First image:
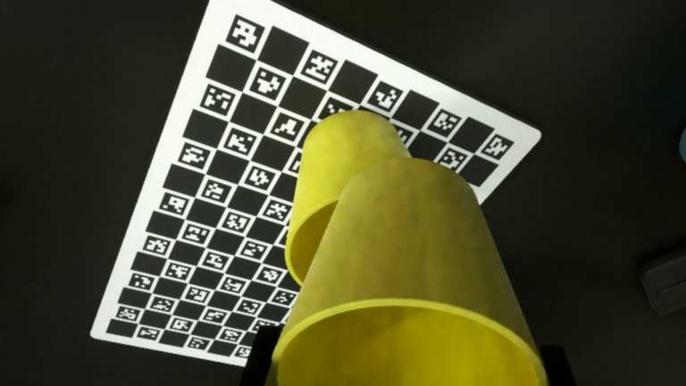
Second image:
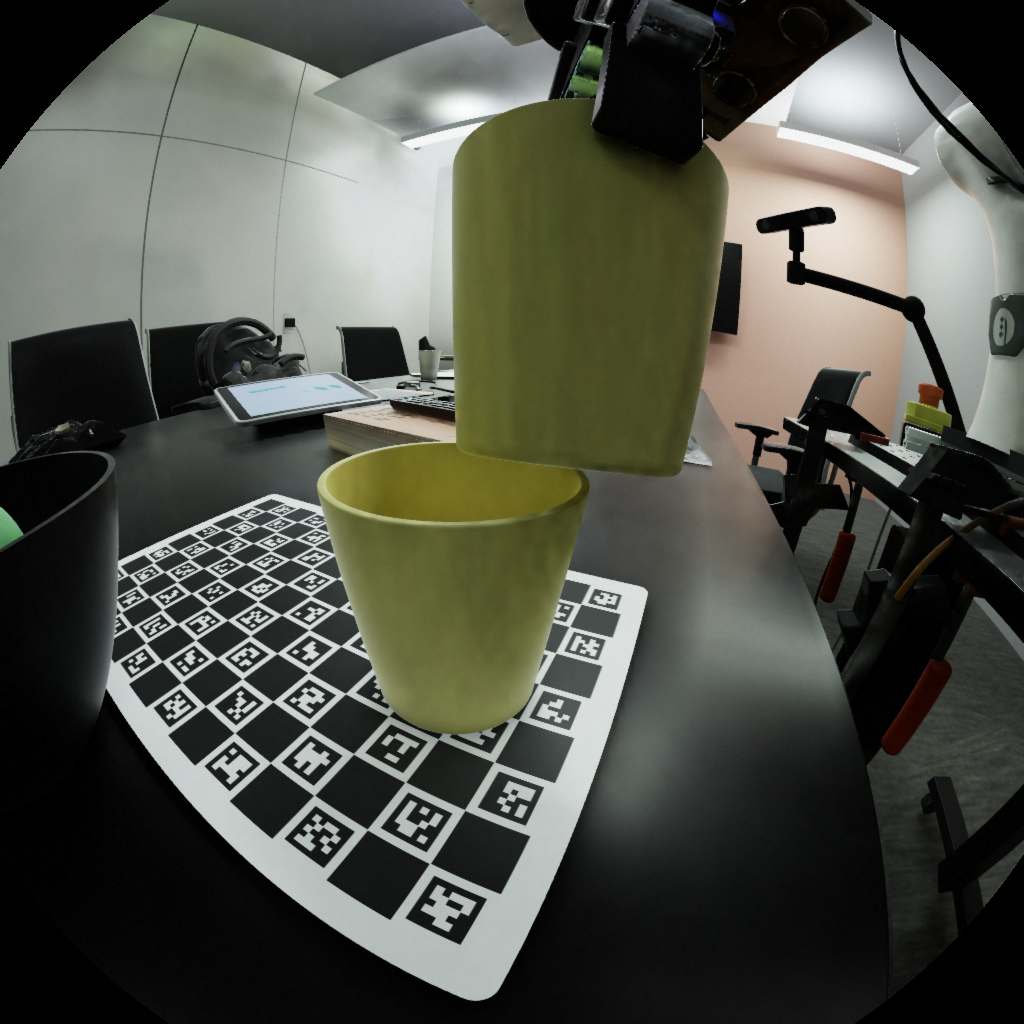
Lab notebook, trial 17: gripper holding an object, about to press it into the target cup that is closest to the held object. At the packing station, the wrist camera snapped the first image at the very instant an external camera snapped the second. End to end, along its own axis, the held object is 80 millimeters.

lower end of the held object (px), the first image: (407, 214)
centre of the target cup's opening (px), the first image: (369, 253)
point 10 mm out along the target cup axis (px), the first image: (372, 269)
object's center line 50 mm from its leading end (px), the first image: (405, 308)
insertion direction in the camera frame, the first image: [-0.09, -0.65, 0.75]
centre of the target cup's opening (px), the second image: (453, 470)
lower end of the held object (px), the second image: (568, 462)
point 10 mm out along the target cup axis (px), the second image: (453, 436)
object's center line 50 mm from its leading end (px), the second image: (584, 278)
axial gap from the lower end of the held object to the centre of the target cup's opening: 7.0 mm
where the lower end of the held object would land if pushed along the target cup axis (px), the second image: (565, 488)
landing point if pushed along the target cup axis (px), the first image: (404, 203)
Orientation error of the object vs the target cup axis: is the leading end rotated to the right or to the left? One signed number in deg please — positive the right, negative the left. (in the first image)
11
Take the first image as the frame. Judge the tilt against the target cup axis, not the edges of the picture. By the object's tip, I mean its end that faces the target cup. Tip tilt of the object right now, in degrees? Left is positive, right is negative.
-11°
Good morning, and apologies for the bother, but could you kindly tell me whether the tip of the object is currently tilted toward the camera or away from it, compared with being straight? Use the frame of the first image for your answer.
Away
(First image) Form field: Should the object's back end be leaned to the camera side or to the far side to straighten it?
The back end should be leaned 6° to the far side.
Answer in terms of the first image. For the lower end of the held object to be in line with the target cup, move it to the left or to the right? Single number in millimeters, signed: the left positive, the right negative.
19.7
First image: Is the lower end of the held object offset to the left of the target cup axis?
no
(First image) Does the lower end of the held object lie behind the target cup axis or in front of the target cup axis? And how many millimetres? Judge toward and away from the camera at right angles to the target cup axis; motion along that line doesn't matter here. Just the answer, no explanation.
in front, 26.4 mm
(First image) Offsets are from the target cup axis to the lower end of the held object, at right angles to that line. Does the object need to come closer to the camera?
No.
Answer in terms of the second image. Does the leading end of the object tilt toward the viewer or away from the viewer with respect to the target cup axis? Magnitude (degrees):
toward, 12°
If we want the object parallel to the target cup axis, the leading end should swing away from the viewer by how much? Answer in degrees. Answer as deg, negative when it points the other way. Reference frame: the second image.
12
